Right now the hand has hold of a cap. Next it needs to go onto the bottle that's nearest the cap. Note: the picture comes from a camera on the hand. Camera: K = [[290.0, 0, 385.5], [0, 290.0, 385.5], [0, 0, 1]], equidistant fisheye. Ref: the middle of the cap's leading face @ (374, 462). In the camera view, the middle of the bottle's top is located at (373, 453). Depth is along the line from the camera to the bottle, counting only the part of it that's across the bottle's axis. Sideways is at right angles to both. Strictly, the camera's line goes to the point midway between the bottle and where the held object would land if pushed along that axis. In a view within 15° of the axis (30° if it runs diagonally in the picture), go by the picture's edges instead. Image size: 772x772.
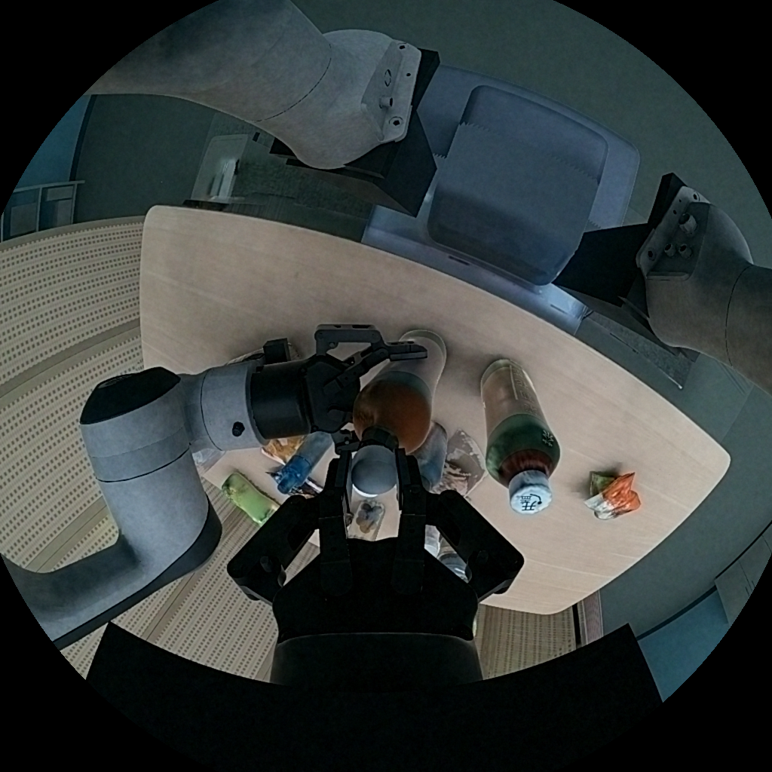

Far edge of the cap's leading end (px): (367, 477)
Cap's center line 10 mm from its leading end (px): (374, 471)
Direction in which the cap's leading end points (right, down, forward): [-0.04, -0.39, 0.92]
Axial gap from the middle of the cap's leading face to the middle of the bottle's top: 4.1 mm
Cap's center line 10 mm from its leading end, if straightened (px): (369, 471)
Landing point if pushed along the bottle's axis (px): (375, 458)

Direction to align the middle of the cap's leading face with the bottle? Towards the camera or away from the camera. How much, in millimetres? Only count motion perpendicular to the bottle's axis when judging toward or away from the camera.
3.4 mm towards

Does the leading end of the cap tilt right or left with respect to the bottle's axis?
Left

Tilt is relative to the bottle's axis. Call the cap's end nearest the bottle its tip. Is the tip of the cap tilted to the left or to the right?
The tip is tilted to the left.

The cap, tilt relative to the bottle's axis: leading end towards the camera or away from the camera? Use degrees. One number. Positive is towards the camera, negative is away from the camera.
-8

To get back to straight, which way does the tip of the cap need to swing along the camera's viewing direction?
Toward the camera
